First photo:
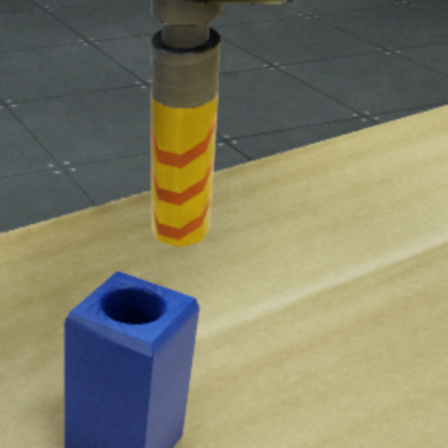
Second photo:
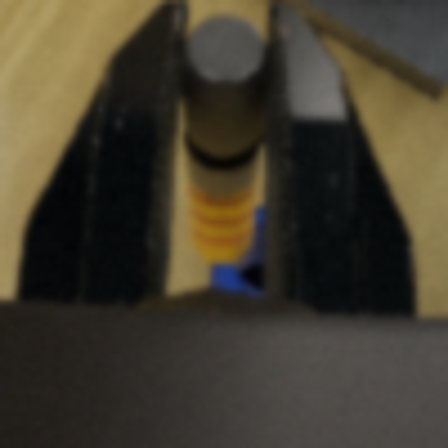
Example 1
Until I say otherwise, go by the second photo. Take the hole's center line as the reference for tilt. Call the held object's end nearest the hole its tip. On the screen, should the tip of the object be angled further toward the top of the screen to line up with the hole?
Yes
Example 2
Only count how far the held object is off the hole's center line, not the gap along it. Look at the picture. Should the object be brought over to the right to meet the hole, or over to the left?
right
